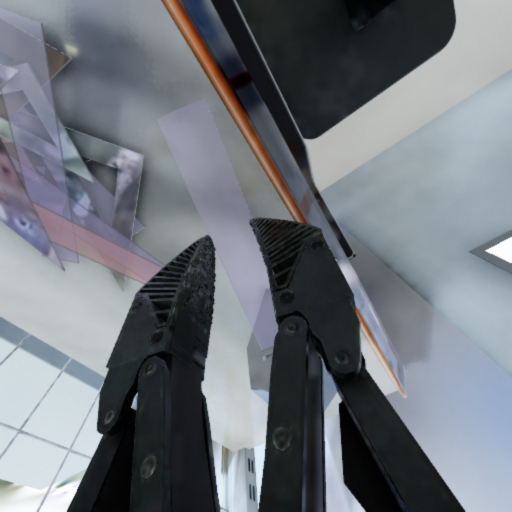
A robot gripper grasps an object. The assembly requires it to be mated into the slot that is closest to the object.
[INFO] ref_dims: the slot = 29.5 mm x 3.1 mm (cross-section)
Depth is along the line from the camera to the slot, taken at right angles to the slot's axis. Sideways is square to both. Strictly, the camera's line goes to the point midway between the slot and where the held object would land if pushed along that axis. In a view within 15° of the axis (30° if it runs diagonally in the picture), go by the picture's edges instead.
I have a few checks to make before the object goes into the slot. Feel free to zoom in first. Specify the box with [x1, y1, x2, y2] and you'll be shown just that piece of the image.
[130, 240, 310, 420]
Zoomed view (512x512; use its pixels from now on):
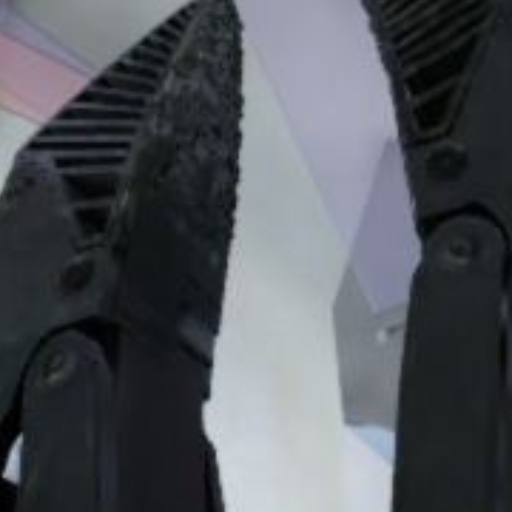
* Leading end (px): (427,296)
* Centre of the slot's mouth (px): (433,308)
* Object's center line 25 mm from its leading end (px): (394,218)
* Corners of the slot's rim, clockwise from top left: (385,329), (479,278), (482,287), (386,338)
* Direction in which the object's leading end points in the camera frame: [0.36, 0.88, 0.31]
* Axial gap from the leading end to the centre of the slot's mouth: 0.0074 m
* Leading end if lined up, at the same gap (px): (419,293)
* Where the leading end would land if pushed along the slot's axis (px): (441,311)

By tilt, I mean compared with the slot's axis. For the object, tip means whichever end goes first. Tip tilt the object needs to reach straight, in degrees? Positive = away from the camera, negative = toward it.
+5°

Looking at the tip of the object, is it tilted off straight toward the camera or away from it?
Toward

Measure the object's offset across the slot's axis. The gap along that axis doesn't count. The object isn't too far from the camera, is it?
No, it isn't.

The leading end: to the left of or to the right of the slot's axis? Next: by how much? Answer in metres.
0.0011 m right

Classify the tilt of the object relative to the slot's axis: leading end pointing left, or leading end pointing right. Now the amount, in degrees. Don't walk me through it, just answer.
15 deg left

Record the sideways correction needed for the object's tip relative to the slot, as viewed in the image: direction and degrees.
Right, 15°
